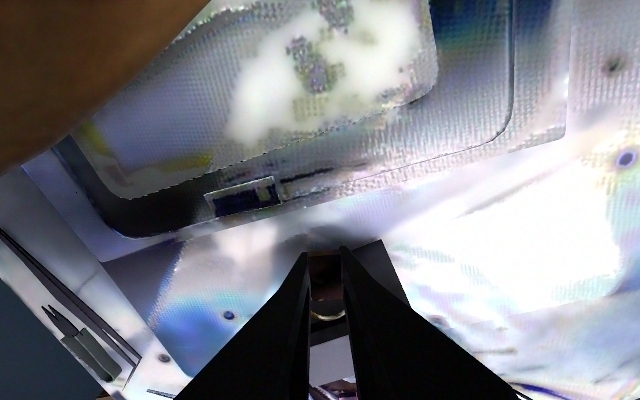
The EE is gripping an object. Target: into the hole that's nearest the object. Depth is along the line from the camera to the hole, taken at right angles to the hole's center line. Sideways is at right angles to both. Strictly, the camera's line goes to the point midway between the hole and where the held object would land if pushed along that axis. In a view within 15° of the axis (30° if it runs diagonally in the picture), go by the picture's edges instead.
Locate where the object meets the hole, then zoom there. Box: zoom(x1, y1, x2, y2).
zoom(210, 170, 390, 350)
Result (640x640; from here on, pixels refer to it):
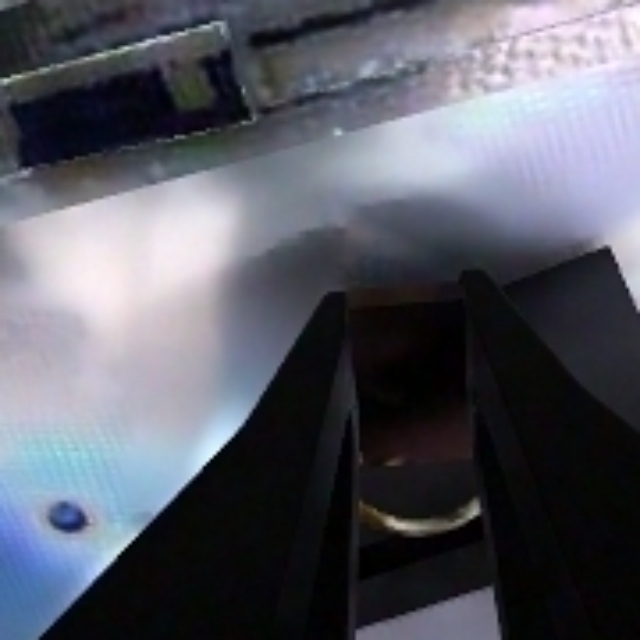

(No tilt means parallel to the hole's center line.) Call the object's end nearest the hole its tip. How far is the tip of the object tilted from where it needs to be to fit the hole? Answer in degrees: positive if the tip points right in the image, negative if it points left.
-16.2°

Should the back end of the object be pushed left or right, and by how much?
Left, 16.2°

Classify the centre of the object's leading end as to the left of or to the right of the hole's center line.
Right

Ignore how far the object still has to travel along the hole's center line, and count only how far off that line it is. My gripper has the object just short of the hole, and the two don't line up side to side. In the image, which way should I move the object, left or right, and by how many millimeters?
Left, 3.1 mm

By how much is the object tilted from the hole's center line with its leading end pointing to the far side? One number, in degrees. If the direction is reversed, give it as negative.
15.5

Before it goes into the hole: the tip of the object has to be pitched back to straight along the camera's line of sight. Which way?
Toward the lens

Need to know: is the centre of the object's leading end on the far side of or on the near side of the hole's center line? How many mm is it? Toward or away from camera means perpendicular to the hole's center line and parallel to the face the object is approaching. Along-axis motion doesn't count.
Near side, 2.7 mm

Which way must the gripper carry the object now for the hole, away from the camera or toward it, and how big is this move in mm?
Away from the camera, 2.7 mm.
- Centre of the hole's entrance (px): [407, 548]
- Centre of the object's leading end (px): [423, 533]
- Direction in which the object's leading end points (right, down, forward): [0.07, 0.88, 0.47]
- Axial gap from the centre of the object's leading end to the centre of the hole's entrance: 3.0 mm
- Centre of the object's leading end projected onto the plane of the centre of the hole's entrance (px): [431, 546]
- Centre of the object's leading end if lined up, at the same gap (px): [399, 535]
